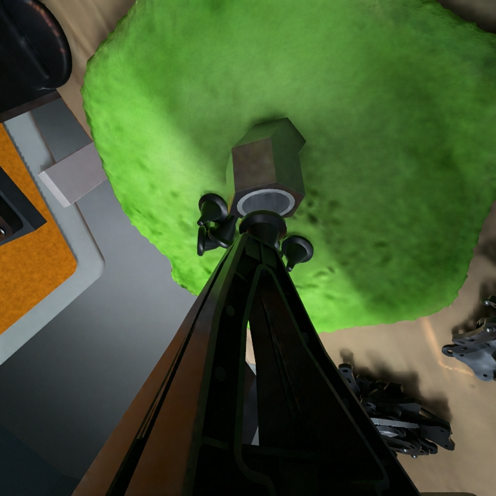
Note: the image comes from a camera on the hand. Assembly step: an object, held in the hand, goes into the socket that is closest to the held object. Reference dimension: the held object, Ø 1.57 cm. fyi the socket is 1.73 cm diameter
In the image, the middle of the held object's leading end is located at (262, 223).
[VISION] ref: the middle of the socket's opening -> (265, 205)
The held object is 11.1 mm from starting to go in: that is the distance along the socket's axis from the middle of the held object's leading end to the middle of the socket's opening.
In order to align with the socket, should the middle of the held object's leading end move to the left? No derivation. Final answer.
no
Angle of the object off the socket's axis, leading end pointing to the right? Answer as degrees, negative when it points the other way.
4.8
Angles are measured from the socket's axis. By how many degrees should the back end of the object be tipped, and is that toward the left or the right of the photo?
4.8°, toward the right.
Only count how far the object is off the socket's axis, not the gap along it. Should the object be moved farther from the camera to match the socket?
Yes
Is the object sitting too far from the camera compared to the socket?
No
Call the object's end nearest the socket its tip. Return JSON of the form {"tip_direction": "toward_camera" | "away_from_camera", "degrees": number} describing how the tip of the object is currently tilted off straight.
{"tip_direction": "away_from_camera", "degrees": 11.9}
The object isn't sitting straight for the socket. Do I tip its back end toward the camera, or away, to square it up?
Away
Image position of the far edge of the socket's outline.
(267, 217)
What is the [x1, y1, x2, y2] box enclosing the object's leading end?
[239, 207, 286, 238]
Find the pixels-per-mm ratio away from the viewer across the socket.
1.4
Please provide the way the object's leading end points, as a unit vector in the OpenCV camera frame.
[0.03, -0.81, 0.59]
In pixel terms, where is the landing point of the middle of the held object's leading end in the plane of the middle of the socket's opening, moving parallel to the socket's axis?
(259, 195)
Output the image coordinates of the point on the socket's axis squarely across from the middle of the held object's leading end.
(268, 232)
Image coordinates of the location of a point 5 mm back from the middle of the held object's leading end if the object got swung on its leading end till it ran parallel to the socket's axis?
(264, 237)
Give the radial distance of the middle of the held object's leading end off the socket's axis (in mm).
7
